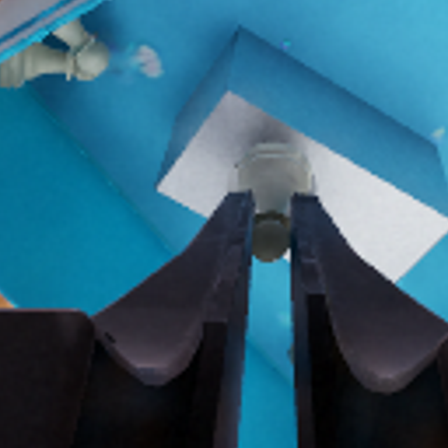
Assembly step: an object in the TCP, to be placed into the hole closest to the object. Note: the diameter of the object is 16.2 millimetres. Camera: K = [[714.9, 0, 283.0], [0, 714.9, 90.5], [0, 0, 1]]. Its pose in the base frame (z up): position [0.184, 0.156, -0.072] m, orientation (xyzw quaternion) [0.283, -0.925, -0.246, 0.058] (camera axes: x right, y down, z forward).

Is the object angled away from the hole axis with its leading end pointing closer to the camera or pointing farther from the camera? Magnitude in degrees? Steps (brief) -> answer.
If it were straight, the object would be seen about 35° from end-on
It's seen about 46° from end-on
Its rear end leans 46 - 35 = 11° farther from the camera, so its leading end points closer to the camera
Final answer: closer, 11 degrees
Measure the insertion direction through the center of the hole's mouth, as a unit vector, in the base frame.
[0.00, 0.00, -1.00]
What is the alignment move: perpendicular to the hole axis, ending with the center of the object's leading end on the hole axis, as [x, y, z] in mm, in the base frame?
[-4.1, 8.1, 0.0]
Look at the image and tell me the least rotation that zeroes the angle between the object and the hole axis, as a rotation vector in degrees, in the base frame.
[9, 5, 0]
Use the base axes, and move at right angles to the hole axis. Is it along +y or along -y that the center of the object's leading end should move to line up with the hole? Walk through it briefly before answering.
Move right ≈ -0.5 mm, along [-0.87, -0.50, 0.00]
Move farther from the camera ≈ 9.0 mm, along [-0.50, 0.87, 0.00]
y: -0.5 × -0.5 + 9.0 × 0.87 = 8.1 mm
Final answer: +y
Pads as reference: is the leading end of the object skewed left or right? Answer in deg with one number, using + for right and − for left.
3
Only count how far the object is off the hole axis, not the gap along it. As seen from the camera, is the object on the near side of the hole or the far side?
near
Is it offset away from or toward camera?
Toward
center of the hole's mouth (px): x=271, y=189
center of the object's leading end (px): x=275, y=167
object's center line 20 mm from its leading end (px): x=269, y=239
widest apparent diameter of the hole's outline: 91 px
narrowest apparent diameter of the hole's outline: 73 px
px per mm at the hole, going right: 4.3
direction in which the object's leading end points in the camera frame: [0.05, -0.64, 0.77]
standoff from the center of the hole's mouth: 4.1 mm
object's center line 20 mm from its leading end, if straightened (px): x=270, y=226
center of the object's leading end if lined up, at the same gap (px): x=270, y=200
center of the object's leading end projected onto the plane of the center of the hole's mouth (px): x=275, y=157
